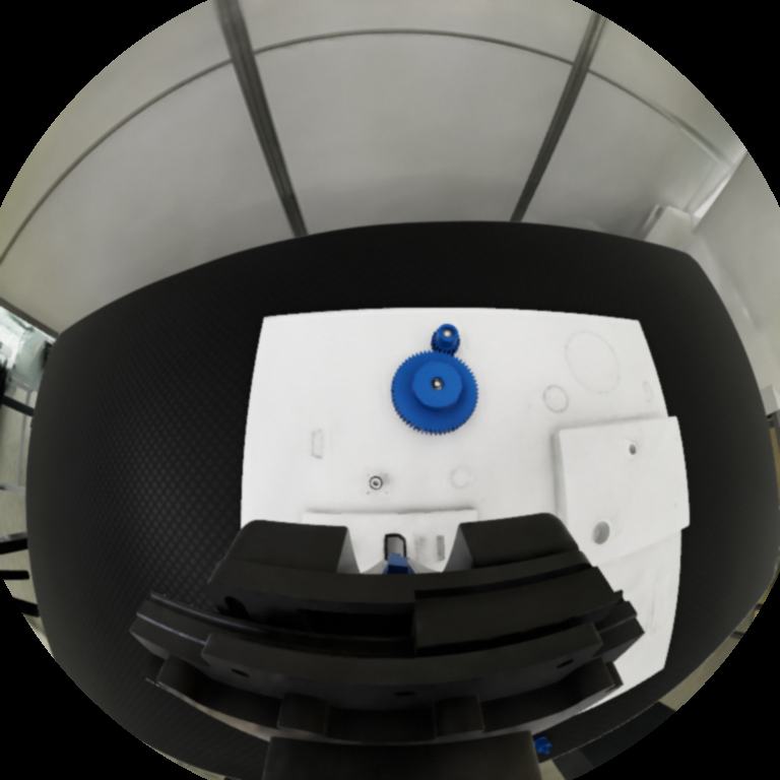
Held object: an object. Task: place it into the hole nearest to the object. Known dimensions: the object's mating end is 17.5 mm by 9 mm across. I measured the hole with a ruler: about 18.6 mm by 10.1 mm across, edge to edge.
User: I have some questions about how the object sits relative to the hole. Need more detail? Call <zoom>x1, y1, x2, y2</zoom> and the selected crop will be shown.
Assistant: <zoom>340, 510, 450, 620</zoom>
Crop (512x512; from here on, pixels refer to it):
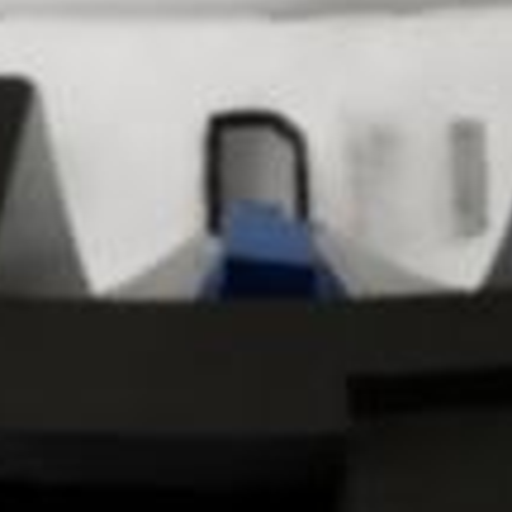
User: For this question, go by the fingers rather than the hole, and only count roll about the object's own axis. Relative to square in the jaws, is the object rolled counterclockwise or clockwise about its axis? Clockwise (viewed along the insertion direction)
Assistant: clockwise
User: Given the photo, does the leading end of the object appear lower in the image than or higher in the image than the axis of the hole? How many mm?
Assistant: 6.9 mm lower
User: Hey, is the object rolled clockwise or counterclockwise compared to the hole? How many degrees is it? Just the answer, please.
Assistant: 9 deg clockwise
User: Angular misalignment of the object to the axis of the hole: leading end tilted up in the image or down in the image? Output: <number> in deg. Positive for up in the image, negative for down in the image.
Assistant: 8
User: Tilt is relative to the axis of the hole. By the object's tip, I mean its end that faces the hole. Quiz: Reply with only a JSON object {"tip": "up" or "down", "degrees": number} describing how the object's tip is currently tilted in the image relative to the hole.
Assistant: {"tip": "up", "degrees": 8}
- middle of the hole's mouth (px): (259, 190)
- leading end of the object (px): (262, 265)
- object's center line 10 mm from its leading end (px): (263, 294)
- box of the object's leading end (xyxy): [218, 199, 304, 326]
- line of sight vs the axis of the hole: 11 deg
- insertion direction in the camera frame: [0.02, 0.35, 0.94]
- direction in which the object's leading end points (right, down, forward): [0.01, 0.22, 0.98]
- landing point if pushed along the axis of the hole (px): (262, 237)
